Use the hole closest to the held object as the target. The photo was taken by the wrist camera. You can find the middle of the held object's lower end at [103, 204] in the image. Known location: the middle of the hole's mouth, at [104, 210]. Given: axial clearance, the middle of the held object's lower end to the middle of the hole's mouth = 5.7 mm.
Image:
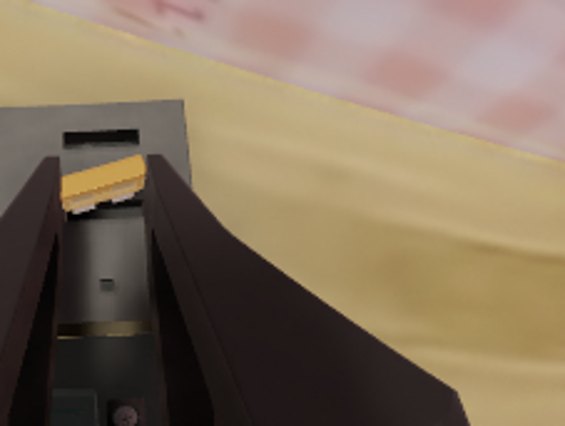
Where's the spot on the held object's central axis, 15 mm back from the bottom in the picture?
[101, 181]

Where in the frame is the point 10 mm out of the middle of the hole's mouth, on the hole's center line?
[103, 203]

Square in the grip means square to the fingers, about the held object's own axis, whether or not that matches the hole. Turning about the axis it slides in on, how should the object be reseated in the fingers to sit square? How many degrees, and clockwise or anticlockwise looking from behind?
15.7 degrees clockwise

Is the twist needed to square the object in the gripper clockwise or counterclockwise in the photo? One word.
clockwise

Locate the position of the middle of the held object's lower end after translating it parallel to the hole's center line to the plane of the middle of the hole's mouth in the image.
[103, 208]

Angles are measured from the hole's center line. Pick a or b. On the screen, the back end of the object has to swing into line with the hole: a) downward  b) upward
a

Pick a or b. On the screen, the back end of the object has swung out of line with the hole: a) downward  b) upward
b

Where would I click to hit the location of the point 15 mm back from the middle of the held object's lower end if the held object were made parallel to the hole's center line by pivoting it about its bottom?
[102, 192]

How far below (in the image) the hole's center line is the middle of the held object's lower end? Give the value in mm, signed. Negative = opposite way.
0

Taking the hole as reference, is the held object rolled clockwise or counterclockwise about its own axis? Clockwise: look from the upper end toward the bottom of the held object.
counterclockwise
